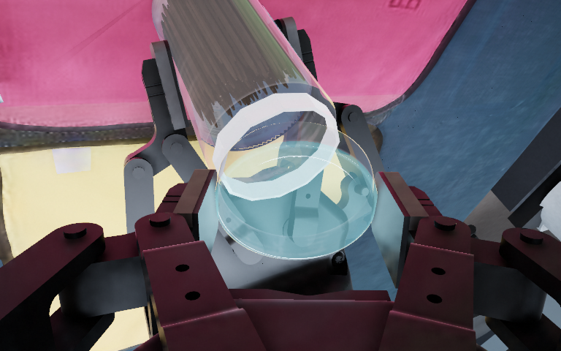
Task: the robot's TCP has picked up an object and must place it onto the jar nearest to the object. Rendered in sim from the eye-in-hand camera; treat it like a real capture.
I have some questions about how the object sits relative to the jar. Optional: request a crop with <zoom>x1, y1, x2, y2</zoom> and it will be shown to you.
<zoom>160, 70, 400, 310</zoom>
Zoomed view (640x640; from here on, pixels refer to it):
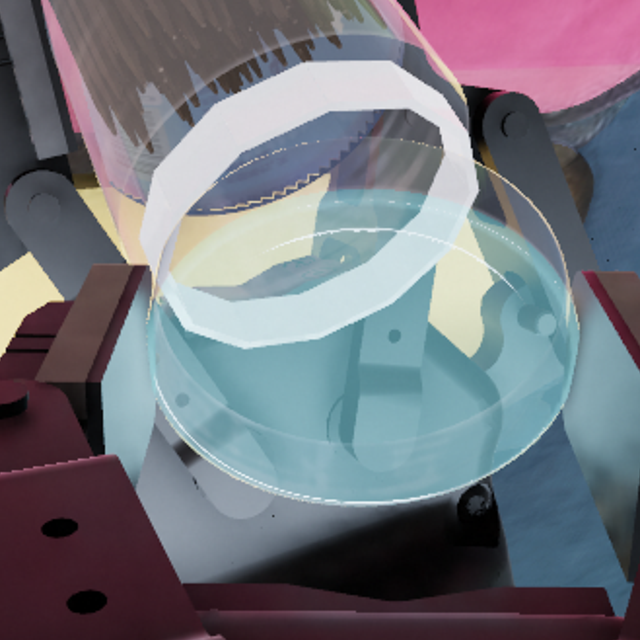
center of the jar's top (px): (323, 234)
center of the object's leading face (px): (360, 306)
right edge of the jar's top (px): (474, 152)
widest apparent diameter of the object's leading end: 414 px
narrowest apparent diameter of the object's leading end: 309 px
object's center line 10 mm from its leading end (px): (361, 359)
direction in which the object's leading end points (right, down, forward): [0.01, -0.65, 0.76]
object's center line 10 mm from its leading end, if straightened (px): (390, 363)
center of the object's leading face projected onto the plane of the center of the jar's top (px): (320, 233)

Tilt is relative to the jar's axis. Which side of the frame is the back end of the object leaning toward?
Left

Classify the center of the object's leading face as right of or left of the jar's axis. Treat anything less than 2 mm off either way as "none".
none

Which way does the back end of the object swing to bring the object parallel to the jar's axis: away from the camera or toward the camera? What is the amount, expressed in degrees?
away, 17°

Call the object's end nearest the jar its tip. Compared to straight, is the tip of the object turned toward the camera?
No
